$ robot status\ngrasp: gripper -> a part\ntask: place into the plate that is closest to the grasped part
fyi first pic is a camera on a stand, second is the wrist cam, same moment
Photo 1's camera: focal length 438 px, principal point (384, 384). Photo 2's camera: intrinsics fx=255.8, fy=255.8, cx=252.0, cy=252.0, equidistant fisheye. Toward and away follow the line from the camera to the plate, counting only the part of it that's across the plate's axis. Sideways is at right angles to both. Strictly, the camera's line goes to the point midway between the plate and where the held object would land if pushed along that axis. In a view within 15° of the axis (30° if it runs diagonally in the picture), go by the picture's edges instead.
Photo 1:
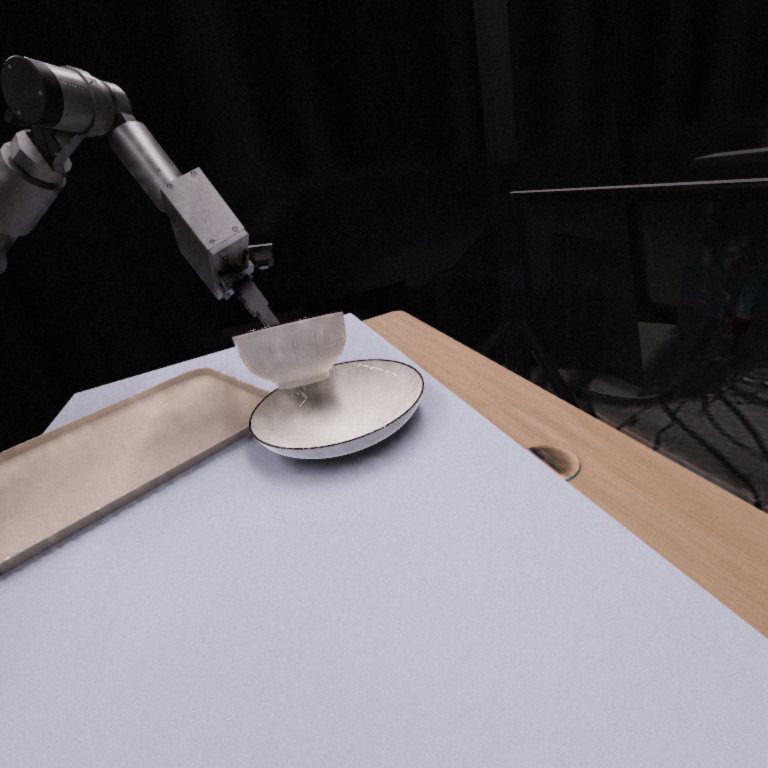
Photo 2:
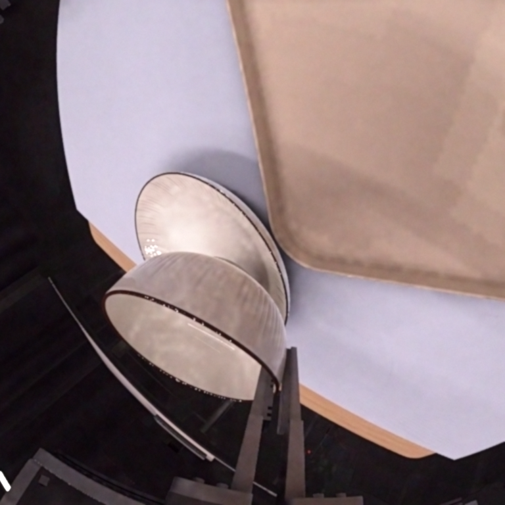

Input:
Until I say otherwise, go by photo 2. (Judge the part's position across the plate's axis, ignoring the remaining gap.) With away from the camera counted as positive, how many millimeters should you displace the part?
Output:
40 mm
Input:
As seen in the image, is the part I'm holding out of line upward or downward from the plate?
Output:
downward
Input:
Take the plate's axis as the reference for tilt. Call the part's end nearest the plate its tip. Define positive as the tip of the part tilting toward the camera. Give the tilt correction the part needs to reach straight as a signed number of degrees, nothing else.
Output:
5
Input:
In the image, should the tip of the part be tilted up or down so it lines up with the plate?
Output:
down
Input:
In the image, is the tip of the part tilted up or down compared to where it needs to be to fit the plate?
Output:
up
